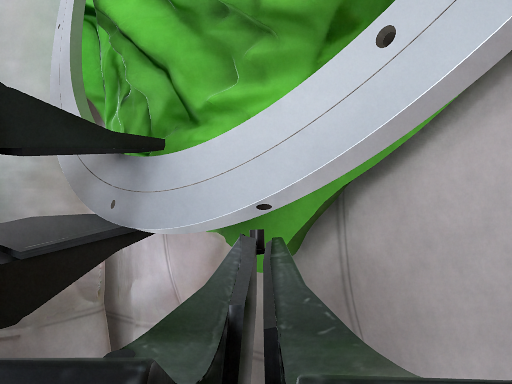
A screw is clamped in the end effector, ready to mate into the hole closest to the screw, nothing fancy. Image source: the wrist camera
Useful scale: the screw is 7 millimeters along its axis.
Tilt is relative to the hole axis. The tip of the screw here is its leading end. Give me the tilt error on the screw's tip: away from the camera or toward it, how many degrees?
Toward the camera, 21°
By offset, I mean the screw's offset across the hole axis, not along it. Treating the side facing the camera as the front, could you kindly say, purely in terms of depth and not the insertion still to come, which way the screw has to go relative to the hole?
Toward the front
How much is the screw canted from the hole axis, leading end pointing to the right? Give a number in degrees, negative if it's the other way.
-1
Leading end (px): [256, 229]
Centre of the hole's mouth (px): [264, 207]
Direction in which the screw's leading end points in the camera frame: [-0.03, -1.00, 0.06]
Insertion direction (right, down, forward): [-0.01, -0.92, 0.40]
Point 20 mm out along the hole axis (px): [265, 277]
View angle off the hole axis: 68 deg
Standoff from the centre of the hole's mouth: 4.7 mm
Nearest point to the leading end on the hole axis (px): [264, 222]
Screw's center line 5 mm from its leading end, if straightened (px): [257, 246]
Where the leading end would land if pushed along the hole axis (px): [256, 214]
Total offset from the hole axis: 5.7 mm
